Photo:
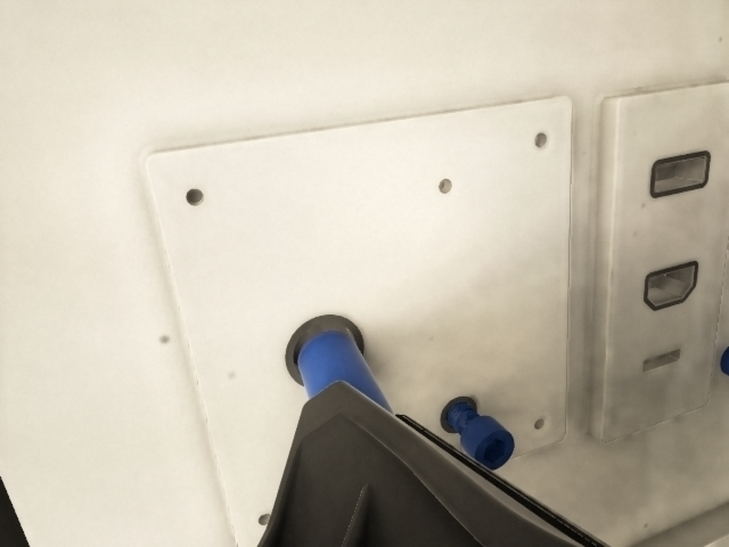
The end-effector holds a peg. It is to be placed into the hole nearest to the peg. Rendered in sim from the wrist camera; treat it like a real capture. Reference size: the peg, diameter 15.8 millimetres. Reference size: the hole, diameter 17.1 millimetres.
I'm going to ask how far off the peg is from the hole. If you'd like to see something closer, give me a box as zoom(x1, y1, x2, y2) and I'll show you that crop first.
zoom(270, 300, 390, 420)
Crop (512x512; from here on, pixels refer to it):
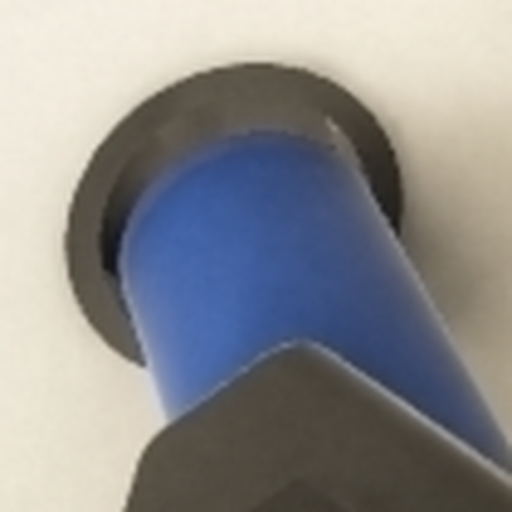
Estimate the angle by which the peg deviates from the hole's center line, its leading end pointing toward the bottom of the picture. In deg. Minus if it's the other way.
-4.4
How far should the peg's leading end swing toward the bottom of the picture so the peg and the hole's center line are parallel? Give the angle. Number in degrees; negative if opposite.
4.4
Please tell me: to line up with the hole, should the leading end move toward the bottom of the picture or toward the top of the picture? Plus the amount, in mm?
0 mm
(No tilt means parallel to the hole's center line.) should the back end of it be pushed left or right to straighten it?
right
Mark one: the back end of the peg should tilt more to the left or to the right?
right
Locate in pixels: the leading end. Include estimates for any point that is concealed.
(249, 245)
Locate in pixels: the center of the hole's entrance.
(238, 226)
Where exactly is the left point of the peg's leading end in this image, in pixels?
(117, 260)
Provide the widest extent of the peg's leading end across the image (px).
266
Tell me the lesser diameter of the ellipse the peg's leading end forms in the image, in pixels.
220
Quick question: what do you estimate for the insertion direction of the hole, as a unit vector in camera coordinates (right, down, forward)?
[-0.34, -0.28, 0.90]
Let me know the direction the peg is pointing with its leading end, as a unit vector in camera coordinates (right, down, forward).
[-0.28, -0.36, 0.89]
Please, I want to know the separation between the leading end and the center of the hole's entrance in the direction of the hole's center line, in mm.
2
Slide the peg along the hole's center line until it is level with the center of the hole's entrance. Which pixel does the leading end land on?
(238, 228)
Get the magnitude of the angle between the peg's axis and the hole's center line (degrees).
5.9
